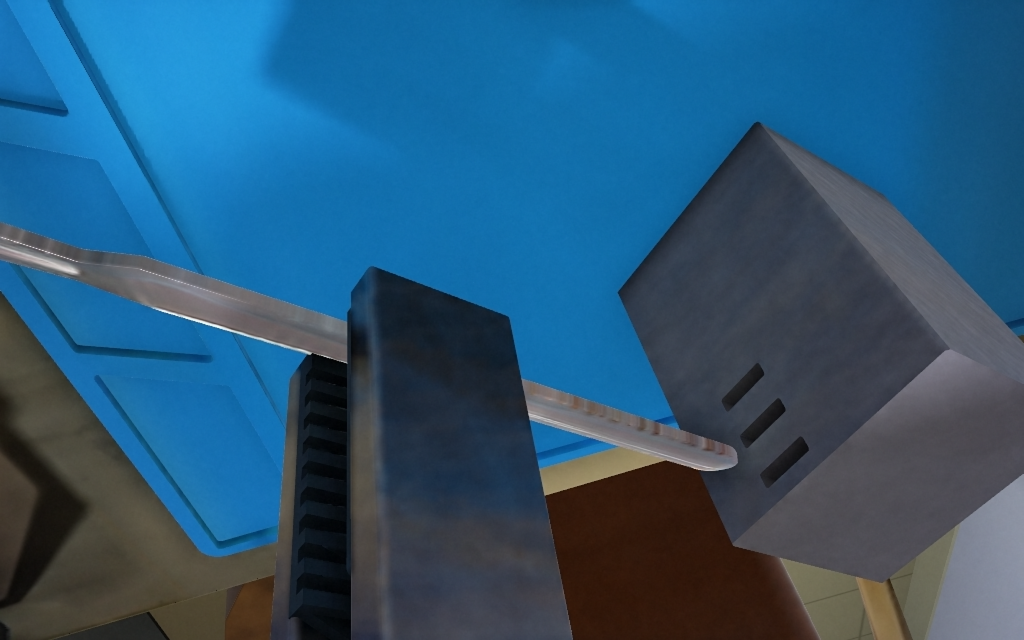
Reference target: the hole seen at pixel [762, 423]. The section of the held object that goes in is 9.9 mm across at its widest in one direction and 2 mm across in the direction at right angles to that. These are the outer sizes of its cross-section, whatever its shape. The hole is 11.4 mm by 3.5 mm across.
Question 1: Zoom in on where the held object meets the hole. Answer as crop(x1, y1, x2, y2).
crop(600, 340, 850, 590)
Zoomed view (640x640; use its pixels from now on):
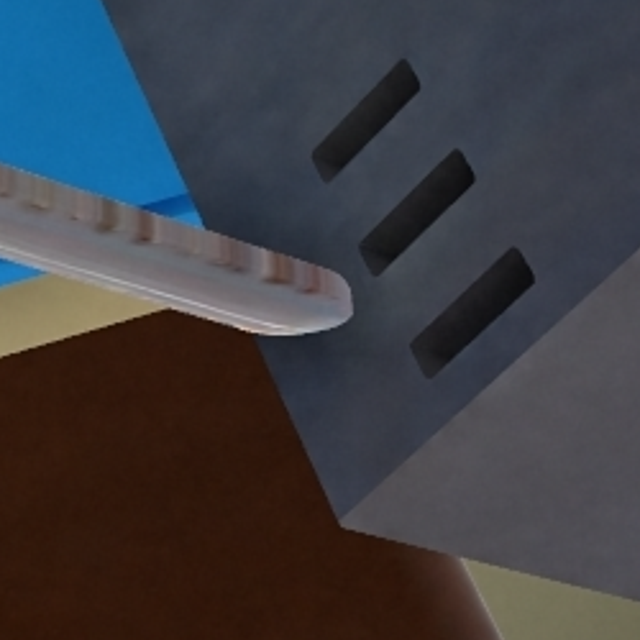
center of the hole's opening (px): [415, 213]
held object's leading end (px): [331, 316]
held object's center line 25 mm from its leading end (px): [74, 237]
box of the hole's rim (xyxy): [356, 145, 477, 280]
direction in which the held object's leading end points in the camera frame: [0.82, 0.30, 0.48]
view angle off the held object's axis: 45°
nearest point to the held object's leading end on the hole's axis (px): [387, 203]
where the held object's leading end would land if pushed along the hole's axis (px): [359, 325]

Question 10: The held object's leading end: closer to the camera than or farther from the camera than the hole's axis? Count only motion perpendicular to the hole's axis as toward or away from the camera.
farther

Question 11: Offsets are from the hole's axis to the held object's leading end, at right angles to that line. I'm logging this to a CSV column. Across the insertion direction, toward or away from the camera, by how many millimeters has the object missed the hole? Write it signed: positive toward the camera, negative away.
-2.0

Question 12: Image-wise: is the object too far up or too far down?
Too far down

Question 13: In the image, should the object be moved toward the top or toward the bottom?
Top

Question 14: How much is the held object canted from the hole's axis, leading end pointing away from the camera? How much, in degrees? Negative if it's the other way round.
1

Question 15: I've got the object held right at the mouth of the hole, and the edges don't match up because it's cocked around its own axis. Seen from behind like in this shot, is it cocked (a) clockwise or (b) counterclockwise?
a

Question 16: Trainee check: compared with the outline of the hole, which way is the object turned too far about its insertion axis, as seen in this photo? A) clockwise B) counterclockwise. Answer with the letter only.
A
